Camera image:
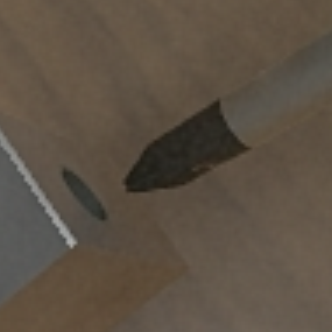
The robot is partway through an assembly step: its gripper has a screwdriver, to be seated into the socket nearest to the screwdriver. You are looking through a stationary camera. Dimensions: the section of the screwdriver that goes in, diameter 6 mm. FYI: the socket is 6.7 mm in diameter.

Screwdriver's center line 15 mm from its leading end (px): (248, 116)
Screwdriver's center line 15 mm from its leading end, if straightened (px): (242, 94)

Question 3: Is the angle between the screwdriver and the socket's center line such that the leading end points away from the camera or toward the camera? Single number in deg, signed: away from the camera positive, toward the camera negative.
15

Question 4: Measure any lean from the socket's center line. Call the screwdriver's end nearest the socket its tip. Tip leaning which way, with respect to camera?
Away from the camera.

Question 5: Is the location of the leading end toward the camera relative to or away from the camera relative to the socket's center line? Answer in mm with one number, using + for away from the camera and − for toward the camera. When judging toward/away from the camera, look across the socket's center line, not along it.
6.1

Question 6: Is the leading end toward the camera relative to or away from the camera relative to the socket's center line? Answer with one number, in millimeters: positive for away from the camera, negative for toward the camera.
6.1
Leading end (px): (128, 187)
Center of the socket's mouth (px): (84, 195)

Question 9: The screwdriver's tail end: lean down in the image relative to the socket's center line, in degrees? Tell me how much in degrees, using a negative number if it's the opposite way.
8

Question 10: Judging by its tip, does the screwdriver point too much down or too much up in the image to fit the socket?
up
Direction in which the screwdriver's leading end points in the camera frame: [-0.68, 0.45, 0.57]
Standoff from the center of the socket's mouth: 2.6 mm

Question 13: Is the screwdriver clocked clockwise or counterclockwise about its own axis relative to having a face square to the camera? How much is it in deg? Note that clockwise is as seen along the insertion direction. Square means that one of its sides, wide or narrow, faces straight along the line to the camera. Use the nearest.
Unclear from this view: somewhere between 42 degrees clockwise and 13 degrees clockwise. I'd look again from closer, or from another side.
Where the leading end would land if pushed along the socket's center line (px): (109, 202)
